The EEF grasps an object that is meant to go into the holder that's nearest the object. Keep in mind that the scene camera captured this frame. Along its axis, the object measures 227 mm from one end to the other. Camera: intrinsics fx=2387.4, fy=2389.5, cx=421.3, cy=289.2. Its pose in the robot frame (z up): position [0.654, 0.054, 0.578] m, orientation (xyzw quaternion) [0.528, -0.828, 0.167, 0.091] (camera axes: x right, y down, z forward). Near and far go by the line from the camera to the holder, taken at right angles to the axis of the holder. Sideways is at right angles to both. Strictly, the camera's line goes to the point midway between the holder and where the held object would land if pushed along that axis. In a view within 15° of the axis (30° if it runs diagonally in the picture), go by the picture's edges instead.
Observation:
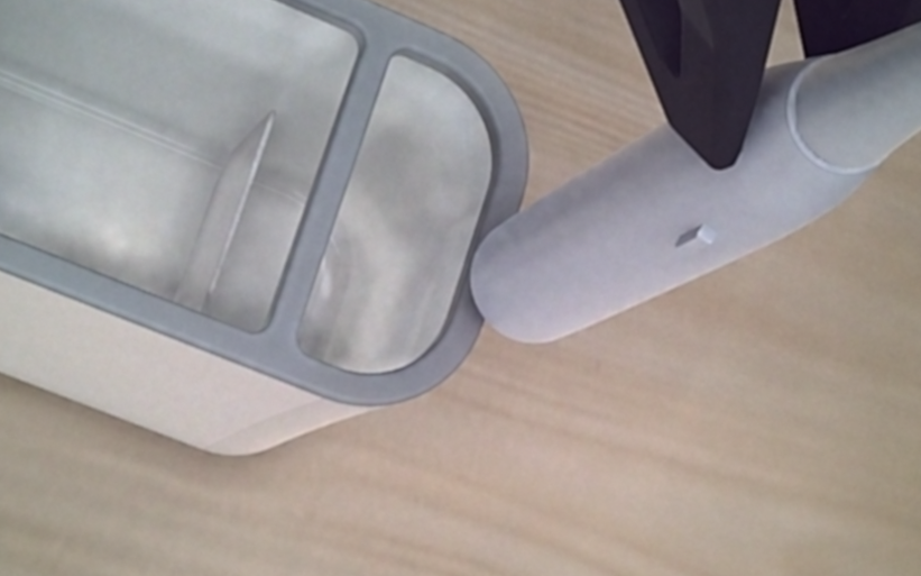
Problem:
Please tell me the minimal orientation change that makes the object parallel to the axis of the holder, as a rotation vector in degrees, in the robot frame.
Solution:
[5, 0, 0]
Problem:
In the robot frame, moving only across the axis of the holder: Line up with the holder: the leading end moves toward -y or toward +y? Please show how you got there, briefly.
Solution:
Move toward the bottom of the picture ≈ -21.6 mm, along [-1.00, -0.08, 0.00]
Move away from the viewer ≈ -12.8 mm, along [0.08, -1.00, 0.00]
y: -21.6 × -0.08 + -12.8 × -1.0 = 14.5 mm
Answer: +y
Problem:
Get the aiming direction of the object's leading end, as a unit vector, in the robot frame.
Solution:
[-0.01, -0.09, -1.00]
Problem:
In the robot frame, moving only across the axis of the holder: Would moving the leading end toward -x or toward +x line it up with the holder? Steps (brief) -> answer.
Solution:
Move toward the bottom of the picture ≈ -21.6 mm, along [-1.00, -0.08, 0.00]
Move away from the viewer ≈ -12.8 mm, along [0.08, -1.00, 0.00]
x: -21.6 × -1.0 + -12.8 × 0.08 = 20.6 mm
Answer: +x
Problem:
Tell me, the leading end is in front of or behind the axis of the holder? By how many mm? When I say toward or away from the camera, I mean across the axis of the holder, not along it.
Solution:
12.8 mm behind
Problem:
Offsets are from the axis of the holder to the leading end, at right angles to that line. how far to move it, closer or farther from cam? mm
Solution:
closer, 12.8 mm
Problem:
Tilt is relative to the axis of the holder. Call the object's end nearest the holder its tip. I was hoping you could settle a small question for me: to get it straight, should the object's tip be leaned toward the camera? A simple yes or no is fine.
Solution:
Yes
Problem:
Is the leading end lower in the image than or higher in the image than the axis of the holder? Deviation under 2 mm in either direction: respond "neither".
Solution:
lower
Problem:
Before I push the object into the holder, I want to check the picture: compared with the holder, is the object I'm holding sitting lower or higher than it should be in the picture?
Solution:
lower
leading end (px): [529, 281]
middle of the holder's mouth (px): [412, 219]
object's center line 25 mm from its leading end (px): [569, 260]
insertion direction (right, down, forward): [-0.33, 0.18, 0.93]
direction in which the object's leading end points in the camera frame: [-0.25, 0.15, 0.96]
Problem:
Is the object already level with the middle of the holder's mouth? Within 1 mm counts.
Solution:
no
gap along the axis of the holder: 5.4 mm
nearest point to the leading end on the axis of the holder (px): [421, 214]
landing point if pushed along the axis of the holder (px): [519, 286]
